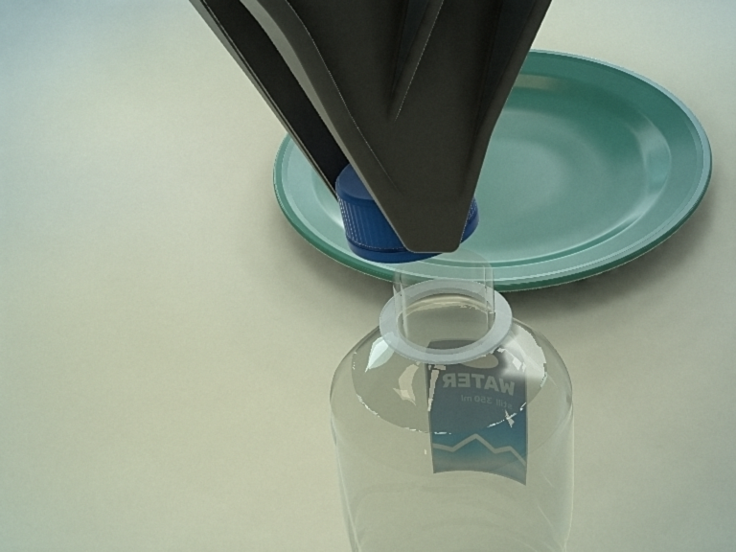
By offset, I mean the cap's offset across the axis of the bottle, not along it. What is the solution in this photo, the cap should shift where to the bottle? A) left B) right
B
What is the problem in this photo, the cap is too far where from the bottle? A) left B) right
A
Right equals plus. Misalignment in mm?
-6 mm
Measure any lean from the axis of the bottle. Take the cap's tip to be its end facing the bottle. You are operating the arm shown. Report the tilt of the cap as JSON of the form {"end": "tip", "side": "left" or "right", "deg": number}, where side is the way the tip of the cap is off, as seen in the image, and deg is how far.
{"end": "tip", "side": "right", "deg": 7}
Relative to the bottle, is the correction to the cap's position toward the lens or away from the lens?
Away from the lens
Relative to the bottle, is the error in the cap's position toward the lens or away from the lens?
Toward the lens
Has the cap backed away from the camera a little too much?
No
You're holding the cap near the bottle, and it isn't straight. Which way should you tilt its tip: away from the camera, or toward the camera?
away
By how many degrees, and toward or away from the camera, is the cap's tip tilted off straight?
7 degrees, toward the camera.
